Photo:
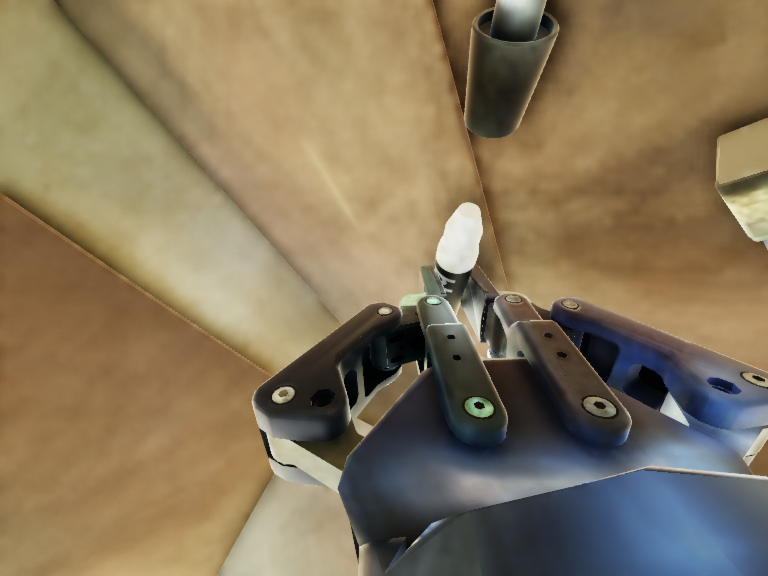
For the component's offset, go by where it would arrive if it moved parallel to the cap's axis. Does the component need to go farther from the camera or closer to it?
Farther from the camera, by 2.9 mm.

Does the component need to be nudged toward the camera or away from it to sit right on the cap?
Away from it

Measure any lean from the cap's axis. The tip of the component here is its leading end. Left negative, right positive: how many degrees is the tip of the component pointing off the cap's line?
2°
